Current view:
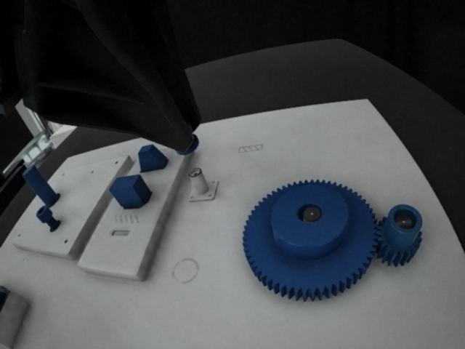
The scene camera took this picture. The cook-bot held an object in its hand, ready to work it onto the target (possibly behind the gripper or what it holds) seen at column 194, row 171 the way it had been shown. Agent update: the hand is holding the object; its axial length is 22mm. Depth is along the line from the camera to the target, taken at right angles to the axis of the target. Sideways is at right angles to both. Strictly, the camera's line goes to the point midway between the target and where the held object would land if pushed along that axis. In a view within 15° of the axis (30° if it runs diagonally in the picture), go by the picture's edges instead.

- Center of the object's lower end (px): [187, 146]
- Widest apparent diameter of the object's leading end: 25 px
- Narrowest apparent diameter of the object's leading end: 16 px
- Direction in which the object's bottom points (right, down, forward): [0.27, 0.59, 0.76]
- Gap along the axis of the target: 19 mm
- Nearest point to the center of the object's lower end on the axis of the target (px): [183, 146]
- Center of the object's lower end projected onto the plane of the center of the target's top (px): [198, 171]
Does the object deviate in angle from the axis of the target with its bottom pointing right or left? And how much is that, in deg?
Right, 5.3°
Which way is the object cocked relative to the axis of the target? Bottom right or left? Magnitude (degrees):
Right, 5.3°
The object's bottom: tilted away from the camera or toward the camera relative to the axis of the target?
Away
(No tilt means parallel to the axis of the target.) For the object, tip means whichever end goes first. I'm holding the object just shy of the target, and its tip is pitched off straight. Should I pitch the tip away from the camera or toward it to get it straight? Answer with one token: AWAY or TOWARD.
TOWARD
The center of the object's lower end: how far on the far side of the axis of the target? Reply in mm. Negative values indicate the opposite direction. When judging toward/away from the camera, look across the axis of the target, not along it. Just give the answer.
-2
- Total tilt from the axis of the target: 12.7°
